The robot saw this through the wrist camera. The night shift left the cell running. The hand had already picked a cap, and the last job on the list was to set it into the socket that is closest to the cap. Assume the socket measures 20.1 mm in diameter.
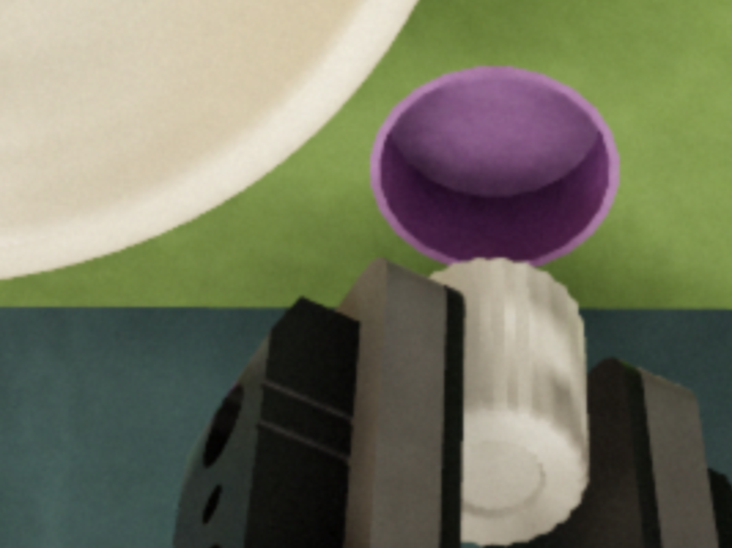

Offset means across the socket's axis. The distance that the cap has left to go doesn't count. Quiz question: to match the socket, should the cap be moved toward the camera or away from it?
Toward it
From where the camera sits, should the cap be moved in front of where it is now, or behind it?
in front
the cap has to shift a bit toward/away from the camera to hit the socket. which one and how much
toward, 2.1 mm
